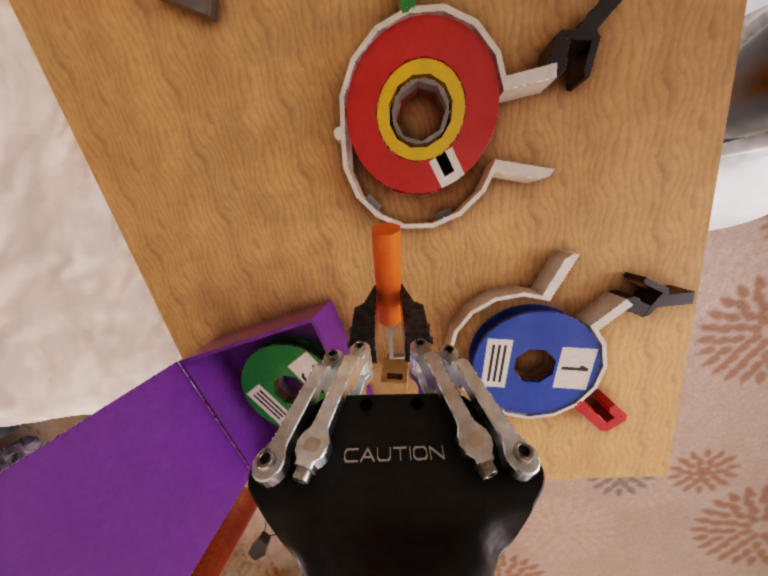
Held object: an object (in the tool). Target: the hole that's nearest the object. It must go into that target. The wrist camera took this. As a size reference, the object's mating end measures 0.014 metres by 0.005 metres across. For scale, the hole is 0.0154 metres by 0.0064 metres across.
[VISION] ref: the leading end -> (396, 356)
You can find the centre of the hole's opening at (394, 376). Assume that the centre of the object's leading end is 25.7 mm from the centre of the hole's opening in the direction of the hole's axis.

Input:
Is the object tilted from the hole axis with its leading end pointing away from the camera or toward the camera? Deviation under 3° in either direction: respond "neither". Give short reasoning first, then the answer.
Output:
Leading end at (396, 356)
50 mm back along its center line: (396, 318)
If it were straight, that would be at (395, 316)
The difference has a component of 1.8 px toward the camera
At about 0.88 px/mm, that's 1.8 / 0.88 = 2.0 mm
Its tail end leans asin(2.0 / 50) = 2° that way, so its leading end points away from the camera
Answer: neither

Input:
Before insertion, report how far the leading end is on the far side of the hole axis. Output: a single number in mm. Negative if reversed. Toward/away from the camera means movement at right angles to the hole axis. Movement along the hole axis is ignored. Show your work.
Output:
Leading end at (396, 356), hole at (394, 376)
Gap along the axis ≈ 25.7 mm
Pushed straight in, it lands at (397, 373)
Its miss has a component of 2.6 px away from the camera
Scale that way ≈ 0.91 px/mm
Offset = 2.6 / 0.91 = 2.9 mm
Answer: 2.9

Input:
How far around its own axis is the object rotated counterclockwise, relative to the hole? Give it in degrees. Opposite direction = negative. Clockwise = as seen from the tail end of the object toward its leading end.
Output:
8

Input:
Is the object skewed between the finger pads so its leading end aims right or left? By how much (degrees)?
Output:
0°

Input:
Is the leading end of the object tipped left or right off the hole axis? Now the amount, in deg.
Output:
left, 1°

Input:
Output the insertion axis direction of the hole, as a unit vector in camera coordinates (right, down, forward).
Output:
[0.06, 0.81, 0.59]

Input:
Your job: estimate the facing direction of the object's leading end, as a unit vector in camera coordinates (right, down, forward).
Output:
[0.05, 0.79, 0.62]

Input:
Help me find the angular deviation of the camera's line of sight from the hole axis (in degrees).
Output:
33°
